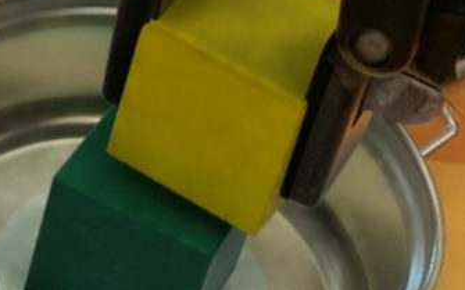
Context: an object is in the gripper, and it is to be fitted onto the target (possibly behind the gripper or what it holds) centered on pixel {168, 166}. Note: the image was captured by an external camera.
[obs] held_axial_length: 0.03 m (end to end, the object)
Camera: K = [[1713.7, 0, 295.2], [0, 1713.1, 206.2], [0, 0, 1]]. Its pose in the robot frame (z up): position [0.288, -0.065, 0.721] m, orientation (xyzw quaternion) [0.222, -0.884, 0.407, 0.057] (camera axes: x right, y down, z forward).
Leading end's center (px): [219, 152]
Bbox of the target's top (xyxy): [51, 83, 278, 256]
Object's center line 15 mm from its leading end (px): [242, 87]
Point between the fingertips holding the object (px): [226, 124]
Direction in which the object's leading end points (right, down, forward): [-0.28, 0.70, 0.66]
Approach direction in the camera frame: [-0.28, 0.69, 0.66]
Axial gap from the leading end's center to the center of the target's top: 4 mm
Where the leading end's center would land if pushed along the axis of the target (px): [214, 167]

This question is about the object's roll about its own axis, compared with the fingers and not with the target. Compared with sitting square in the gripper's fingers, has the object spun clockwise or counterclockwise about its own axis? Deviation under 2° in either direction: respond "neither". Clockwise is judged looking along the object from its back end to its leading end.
Clockwise

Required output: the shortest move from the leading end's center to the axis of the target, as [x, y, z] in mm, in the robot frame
[6.6, 4.9, 0.0]

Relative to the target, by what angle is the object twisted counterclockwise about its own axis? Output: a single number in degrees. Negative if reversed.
-6

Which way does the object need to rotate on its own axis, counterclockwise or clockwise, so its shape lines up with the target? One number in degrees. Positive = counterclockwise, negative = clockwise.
6

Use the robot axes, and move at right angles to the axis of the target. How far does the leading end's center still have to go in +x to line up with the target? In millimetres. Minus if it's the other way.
7

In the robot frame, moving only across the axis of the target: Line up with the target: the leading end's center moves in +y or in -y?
+y

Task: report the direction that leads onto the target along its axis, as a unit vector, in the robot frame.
[0.00, 0.00, -1.00]

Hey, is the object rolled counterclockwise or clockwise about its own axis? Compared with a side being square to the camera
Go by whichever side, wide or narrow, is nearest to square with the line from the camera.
Clockwise

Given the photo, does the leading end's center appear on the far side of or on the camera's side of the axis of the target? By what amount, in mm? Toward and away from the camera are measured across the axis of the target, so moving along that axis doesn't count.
4 mm to the far side

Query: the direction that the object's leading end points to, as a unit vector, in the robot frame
[0.00, 0.00, -1.00]

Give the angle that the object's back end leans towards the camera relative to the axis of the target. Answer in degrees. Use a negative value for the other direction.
0

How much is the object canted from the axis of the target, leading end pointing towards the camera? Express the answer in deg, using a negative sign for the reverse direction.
0
